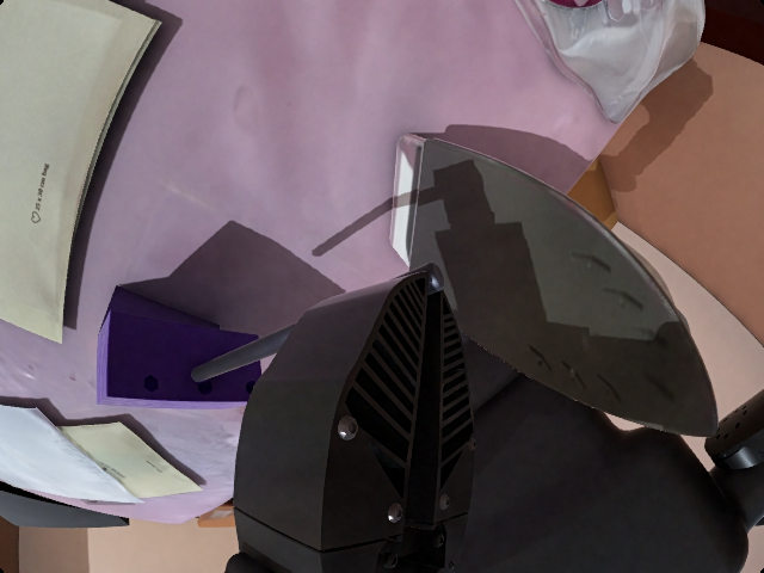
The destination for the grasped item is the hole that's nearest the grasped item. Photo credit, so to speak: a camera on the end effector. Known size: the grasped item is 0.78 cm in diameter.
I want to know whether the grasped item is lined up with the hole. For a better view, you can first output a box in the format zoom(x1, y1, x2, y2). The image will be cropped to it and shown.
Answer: zoom(130, 310, 250, 430)
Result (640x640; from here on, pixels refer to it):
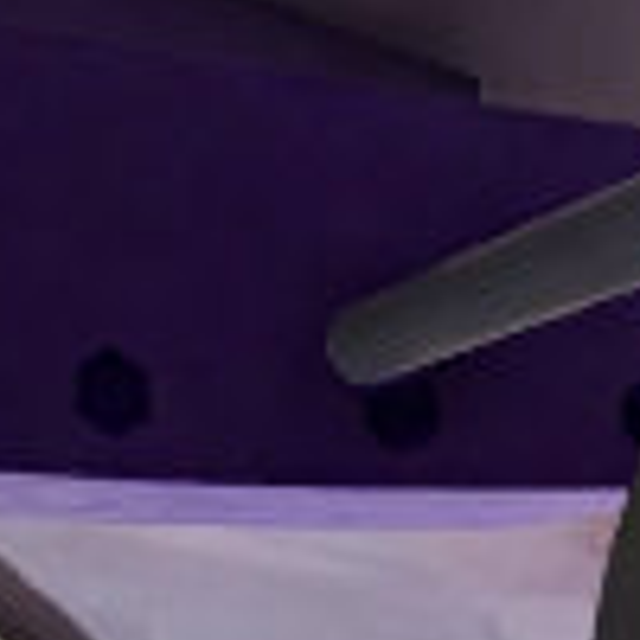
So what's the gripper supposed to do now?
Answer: Shift the grasped item 7.8 mm down in the image and 6.5 mm away from the camera. Then push it straight in.
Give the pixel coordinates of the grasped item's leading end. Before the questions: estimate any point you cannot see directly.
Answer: x=357, y=345
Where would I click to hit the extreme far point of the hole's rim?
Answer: x=438, y=396
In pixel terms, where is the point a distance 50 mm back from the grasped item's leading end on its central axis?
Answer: x=607, y=244
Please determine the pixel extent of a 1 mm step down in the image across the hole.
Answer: 9.5
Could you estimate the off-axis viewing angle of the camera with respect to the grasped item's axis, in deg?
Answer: 26°
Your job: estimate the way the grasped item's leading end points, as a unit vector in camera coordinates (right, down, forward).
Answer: [-0.81, 0.36, 0.47]
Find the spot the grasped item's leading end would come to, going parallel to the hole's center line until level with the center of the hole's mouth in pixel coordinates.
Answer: x=326, y=358
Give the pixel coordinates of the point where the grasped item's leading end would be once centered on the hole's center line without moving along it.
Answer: x=436, y=399
